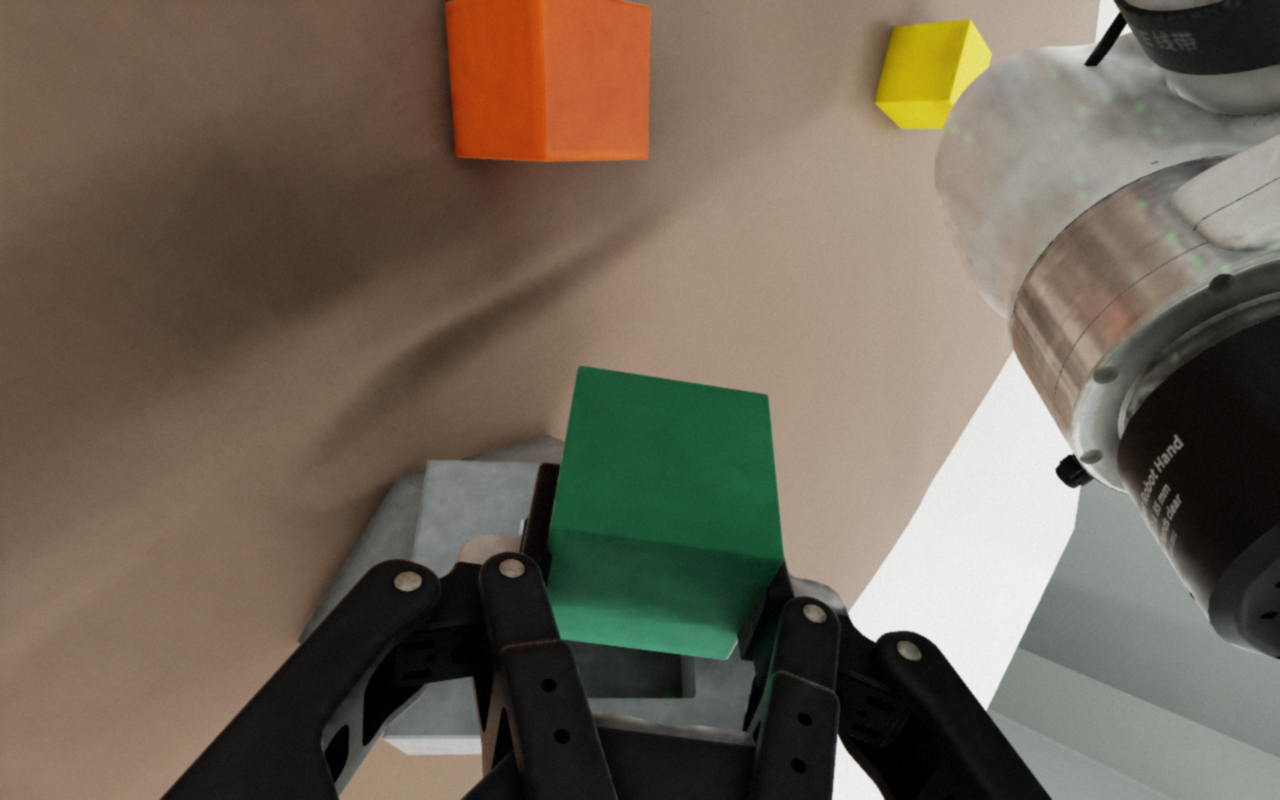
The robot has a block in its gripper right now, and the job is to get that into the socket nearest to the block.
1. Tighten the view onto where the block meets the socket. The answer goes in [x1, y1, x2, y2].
[460, 380, 880, 800]
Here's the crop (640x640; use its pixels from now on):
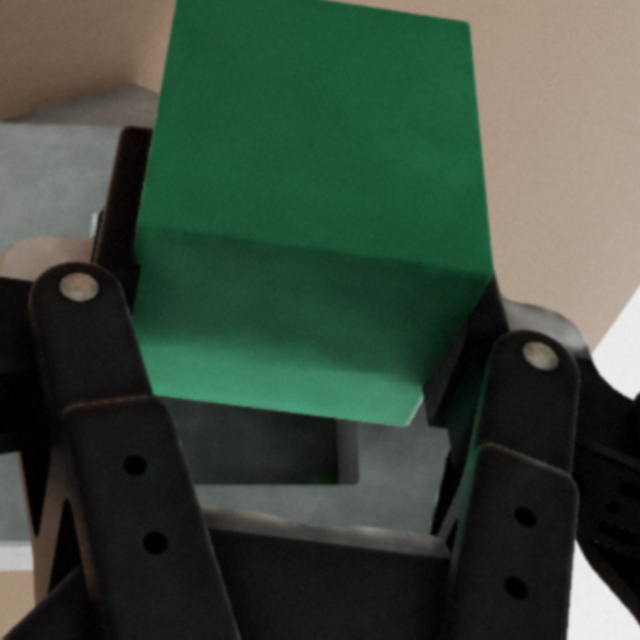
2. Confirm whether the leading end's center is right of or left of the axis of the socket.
right
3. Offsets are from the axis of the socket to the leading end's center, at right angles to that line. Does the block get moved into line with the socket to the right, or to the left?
left
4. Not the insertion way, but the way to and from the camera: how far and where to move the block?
8 mm closer to the camera
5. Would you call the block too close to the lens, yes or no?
No
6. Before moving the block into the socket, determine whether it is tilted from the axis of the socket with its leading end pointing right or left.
left
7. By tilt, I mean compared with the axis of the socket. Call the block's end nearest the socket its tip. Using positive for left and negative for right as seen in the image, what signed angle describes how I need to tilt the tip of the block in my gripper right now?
-3°
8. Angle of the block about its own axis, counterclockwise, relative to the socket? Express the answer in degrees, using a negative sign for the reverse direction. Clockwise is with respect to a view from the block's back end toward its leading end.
-5
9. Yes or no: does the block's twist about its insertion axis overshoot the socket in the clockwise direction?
Yes
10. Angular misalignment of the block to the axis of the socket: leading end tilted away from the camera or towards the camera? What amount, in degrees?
12° towards
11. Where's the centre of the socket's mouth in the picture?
(218, 340)
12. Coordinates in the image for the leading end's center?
(272, 282)
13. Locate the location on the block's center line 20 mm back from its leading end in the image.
(291, 218)
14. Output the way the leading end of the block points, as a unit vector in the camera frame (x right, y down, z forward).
[-0.16, 0.69, 0.71]
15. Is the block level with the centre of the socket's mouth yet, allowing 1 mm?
no
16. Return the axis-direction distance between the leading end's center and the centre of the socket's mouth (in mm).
15
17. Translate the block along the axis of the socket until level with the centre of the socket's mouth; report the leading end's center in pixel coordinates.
(266, 309)
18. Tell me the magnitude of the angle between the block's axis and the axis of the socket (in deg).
12
